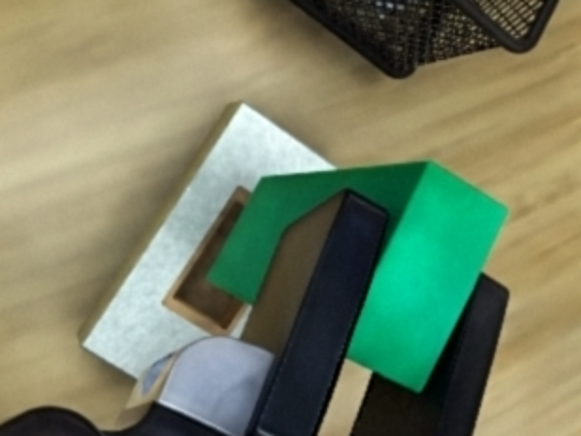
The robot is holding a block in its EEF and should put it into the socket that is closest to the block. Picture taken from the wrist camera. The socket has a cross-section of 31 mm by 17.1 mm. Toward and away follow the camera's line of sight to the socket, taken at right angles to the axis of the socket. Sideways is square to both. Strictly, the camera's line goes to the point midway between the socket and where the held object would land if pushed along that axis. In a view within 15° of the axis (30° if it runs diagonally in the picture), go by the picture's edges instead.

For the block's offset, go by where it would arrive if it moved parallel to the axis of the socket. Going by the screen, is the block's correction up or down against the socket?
The correction is down on the screen.

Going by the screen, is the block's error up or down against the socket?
The error is up on the screen.

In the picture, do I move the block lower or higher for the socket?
Move it lower in the picture.

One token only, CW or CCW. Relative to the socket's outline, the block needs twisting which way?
CW

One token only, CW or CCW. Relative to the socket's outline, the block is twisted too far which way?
CCW

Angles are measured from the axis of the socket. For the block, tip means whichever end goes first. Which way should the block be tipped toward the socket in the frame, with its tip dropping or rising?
rising

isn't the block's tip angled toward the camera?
no

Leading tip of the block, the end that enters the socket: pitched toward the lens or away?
Away
